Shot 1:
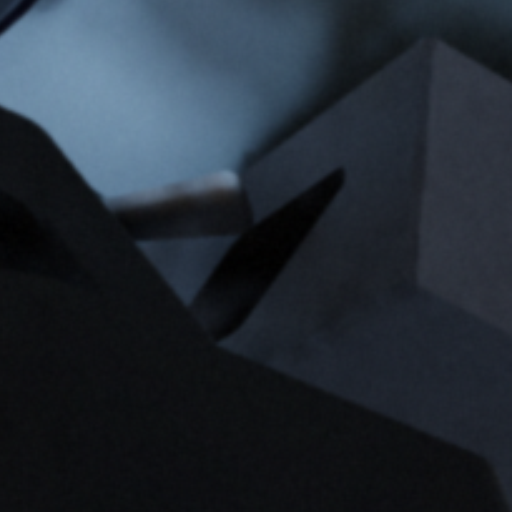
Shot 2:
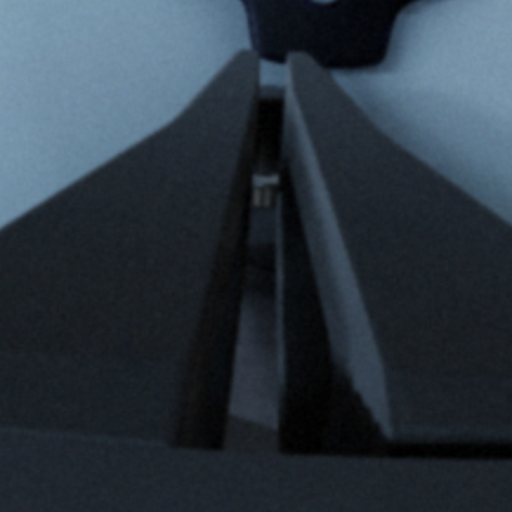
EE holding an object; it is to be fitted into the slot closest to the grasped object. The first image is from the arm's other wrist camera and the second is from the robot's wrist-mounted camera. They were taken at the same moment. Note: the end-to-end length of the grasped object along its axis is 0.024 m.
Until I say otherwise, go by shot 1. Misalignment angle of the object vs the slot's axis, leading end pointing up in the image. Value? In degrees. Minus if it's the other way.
-2
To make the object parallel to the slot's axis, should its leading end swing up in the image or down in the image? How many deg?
up, 2°
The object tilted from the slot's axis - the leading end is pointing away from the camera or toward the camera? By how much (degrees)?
toward, 2°
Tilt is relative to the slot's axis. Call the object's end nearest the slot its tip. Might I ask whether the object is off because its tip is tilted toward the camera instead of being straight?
Yes
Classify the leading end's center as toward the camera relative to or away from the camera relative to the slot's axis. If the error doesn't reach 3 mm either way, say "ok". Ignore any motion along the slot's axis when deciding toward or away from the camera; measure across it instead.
away
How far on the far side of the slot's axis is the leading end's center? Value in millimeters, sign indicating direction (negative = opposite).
6.7
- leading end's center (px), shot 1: [178, 299]
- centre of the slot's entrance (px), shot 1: [237, 282]
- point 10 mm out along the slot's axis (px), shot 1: [123, 223]
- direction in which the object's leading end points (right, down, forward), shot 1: [0.83, 0.49, 0.26]
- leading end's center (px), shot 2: [260, 237]
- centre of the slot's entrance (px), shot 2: [302, 260]
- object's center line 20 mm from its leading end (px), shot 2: [268, 117]
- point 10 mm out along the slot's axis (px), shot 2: [308, 204]
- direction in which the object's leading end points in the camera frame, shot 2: [-0.04, 0.82, 0.57]
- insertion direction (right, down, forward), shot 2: [-0.03, 0.79, 0.61]
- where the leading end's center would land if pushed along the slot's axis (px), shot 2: [259, 240]
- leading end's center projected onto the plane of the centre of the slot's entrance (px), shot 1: [185, 303]
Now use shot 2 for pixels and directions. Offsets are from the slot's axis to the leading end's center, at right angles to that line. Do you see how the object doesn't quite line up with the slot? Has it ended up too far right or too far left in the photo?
It's ended up too far left.
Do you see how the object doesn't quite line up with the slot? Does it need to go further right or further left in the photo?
It needs to go further right.
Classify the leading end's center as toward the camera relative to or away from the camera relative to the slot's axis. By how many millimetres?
away, 3.6 mm
